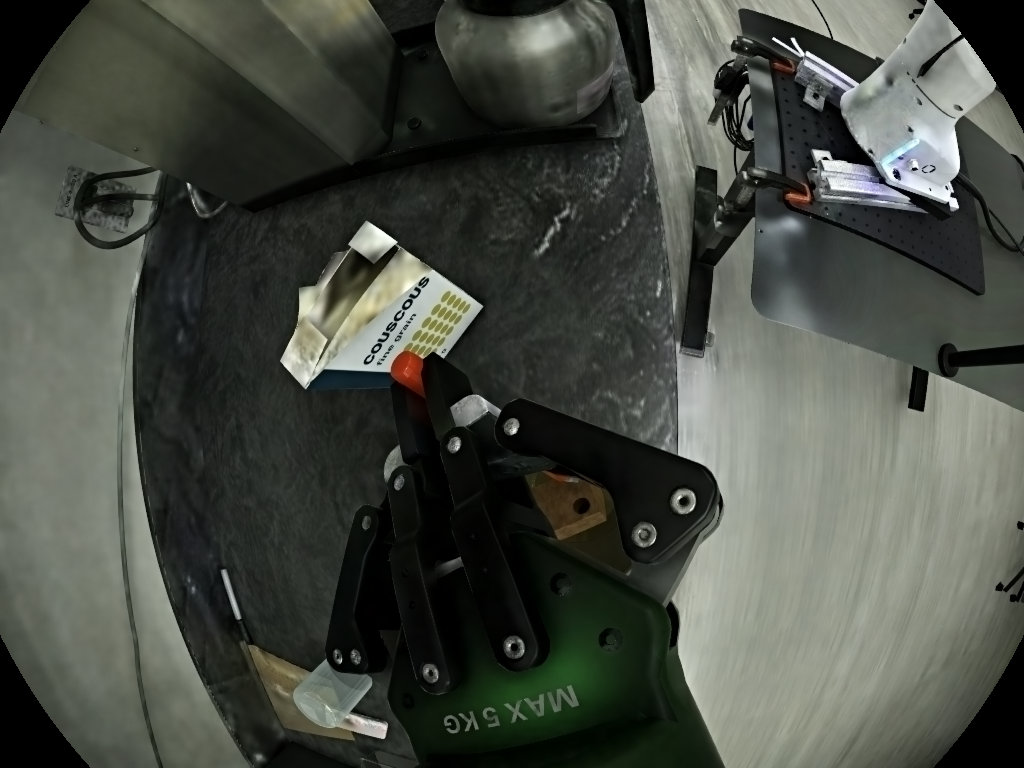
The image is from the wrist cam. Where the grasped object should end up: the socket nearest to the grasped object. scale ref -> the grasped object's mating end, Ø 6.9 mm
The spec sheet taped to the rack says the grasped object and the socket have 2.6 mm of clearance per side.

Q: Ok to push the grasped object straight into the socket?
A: No. Tilt the grasped object's back end 9° right and 6° up in the image, pivoting on its leading end. Shift the grasped object 6.9 mm left and 4.3 mm down in the image. Then push it straight in.
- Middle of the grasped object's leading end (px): (578, 481)
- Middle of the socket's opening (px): (581, 505)
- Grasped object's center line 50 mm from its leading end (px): (538, 456)
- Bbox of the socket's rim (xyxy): [573, 497, 589, 513]
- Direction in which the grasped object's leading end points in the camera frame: [0.55, 0.46, 0.69]
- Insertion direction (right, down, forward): [0.42, 0.59, 0.69]
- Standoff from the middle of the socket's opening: 28.6 mm
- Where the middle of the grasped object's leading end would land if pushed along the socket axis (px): (590, 498)
